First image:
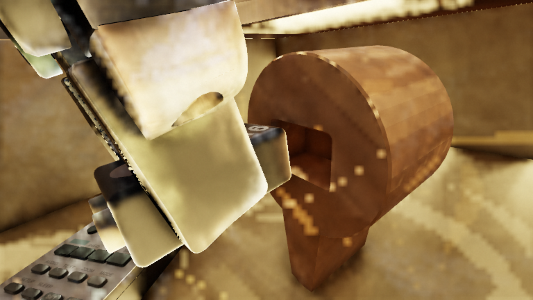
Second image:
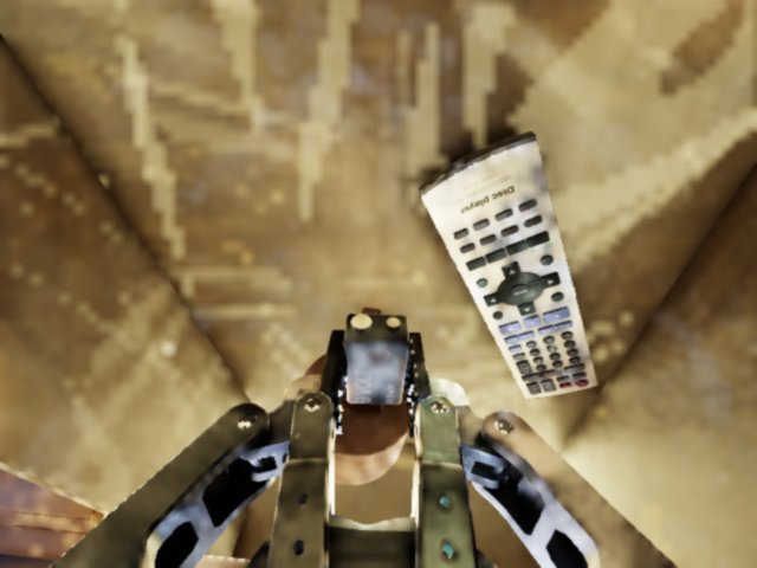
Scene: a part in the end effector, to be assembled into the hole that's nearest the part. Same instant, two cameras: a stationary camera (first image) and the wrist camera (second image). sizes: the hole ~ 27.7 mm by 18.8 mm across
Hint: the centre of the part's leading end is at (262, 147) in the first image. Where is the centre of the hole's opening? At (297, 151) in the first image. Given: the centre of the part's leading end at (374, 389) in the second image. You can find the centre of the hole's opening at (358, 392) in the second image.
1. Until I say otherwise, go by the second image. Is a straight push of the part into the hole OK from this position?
No. Tilt the part's rear end 5° right, pivoting on its leading end. Twist it 5° clockwise, as seen from its rear end. Shift the part 7.8 mm left and 1.8 mm farther from the camera. Then slide it straight in.
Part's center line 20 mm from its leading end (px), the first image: (210, 170)
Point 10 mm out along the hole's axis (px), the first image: (274, 160)
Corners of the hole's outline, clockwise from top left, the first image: (269, 117), (332, 133), (330, 192), (273, 163)
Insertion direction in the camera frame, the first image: [0.79, -0.29, 0.54]
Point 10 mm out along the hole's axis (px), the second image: (359, 382)
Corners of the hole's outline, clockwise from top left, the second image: (335, 372), (386, 380), (383, 414), (328, 405)
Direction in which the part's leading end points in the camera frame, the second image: [-0.03, 0.78, 0.63]
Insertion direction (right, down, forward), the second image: [-0.11, 0.75, 0.65]
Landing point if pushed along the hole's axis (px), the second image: (372, 398)
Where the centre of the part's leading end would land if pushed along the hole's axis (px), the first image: (281, 140)

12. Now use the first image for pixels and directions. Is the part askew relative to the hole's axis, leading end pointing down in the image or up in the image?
Up

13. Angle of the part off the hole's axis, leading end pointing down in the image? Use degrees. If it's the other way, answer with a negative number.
-4
